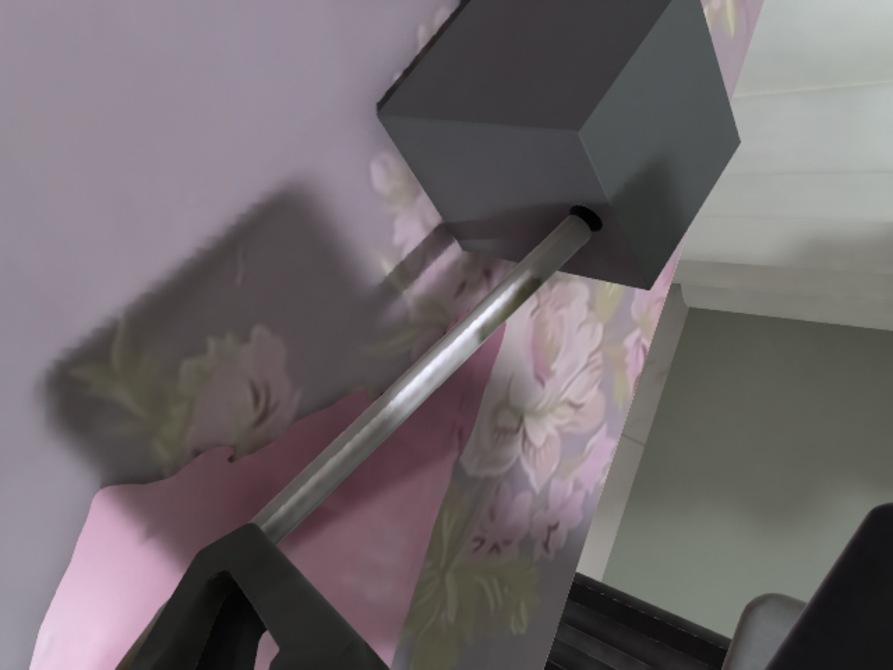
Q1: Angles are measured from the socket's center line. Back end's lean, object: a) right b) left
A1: b
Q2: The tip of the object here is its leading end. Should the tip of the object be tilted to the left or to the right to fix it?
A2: The tip should be tilted to the left.
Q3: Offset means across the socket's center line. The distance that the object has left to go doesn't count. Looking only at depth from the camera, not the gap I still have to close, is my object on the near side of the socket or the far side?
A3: It's on the far side.
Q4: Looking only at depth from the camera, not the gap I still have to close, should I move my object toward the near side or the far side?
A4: Toward the near side.
